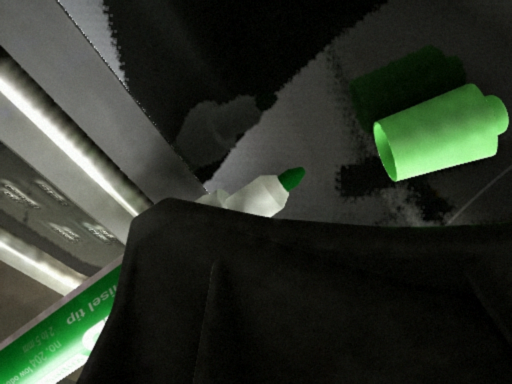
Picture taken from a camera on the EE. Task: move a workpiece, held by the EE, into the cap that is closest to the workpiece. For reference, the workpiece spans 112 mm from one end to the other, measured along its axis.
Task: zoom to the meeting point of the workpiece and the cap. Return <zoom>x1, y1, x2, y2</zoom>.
<zoom>200, 10, 440, 250</zoom>
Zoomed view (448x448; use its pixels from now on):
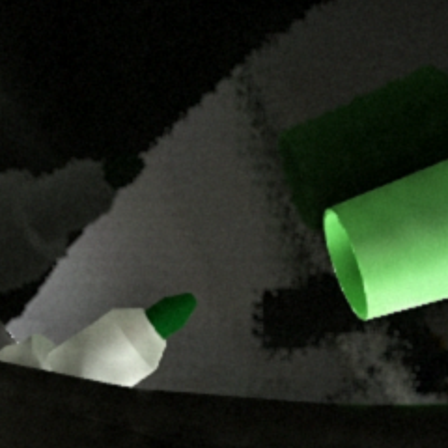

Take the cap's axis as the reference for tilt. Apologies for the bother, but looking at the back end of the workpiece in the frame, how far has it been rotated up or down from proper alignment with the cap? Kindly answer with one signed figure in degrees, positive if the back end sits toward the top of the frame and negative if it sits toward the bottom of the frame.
-16°

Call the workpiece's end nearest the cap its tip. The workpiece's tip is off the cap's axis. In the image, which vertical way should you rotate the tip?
Down

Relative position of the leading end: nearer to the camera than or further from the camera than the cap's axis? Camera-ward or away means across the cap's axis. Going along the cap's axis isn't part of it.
Nearer

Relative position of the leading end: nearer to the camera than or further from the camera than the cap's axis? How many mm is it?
11 mm nearer

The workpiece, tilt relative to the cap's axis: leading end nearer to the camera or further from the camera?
Nearer

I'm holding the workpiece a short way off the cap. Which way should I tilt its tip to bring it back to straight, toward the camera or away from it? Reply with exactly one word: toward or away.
away

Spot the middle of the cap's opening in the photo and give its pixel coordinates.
(345, 264)

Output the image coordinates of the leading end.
(194, 297)

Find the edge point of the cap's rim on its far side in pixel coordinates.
(334, 267)

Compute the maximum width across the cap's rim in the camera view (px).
106

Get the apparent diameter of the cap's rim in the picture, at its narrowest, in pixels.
23

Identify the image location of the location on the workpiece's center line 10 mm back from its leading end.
(128, 343)

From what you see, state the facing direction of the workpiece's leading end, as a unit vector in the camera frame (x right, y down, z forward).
[0.80, -0.57, -0.18]

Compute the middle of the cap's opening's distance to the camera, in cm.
10.9 cm

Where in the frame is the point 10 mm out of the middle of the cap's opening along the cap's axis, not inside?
(272, 289)

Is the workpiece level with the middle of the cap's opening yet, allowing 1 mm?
No

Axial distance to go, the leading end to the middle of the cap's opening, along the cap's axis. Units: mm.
20 mm

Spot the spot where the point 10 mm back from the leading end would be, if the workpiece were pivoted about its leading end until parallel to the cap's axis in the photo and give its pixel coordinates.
(117, 323)

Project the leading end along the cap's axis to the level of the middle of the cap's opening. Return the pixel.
(357, 241)

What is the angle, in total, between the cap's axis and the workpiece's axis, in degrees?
17
